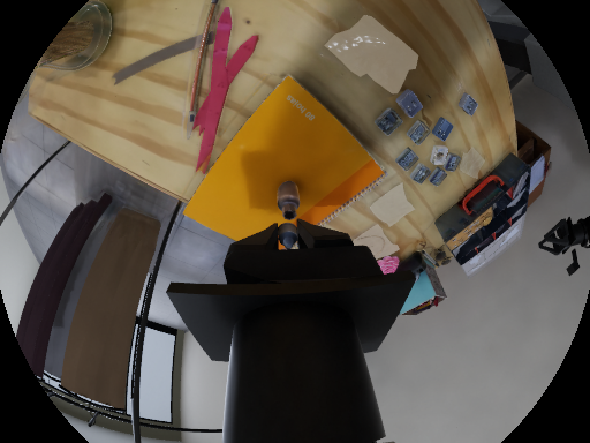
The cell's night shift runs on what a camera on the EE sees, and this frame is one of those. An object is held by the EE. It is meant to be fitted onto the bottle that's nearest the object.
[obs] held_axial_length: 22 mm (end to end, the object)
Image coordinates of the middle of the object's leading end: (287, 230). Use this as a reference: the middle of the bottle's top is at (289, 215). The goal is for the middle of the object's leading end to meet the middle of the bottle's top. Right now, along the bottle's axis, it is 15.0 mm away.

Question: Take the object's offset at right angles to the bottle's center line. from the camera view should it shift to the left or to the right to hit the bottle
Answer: to the right
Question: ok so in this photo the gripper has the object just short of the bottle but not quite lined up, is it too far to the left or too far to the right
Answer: too far to the left
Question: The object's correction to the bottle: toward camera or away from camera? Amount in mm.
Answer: Toward camera, 2.7 mm.
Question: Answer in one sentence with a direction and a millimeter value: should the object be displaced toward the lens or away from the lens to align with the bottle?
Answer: It should be displaced 2.7 mm toward the lens.
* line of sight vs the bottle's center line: 44.4°
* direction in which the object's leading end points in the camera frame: [-0.08, -0.55, 0.83]
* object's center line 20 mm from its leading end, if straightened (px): (288, 248)
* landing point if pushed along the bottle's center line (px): (286, 217)
